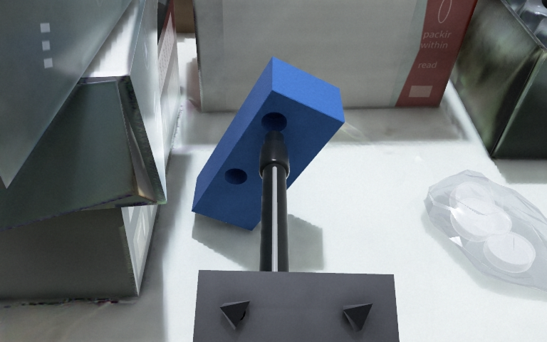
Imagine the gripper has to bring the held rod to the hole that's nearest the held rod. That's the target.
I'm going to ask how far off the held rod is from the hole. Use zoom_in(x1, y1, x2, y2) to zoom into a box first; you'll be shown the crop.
zoom_in(200, 90, 320, 210)
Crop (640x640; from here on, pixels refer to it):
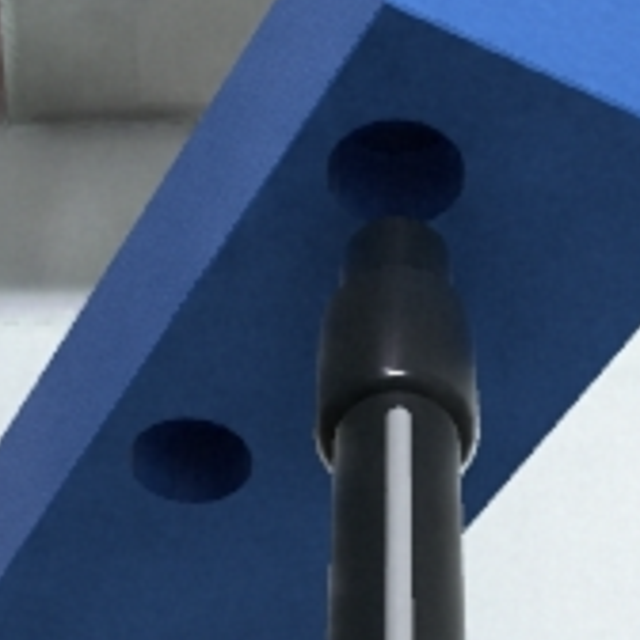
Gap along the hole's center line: 8.5 mm
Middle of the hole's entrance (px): (395, 174)
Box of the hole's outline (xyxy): [326, 120, 464, 226]
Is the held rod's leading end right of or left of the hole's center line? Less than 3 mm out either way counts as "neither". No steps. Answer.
neither
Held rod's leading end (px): (396, 259)
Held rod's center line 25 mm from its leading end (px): (396, 369)
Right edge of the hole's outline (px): (466, 174)
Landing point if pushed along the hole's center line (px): (396, 214)
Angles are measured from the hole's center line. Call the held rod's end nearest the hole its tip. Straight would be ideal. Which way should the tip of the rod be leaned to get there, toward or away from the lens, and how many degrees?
Toward the lens, 12°
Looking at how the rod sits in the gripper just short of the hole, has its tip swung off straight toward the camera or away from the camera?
Its tip has swung 12° away from the camera.
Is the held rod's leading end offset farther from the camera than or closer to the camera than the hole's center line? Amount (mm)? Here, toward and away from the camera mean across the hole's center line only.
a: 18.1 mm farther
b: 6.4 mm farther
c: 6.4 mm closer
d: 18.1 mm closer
b
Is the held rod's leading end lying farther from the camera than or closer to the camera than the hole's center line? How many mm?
6.4 mm farther
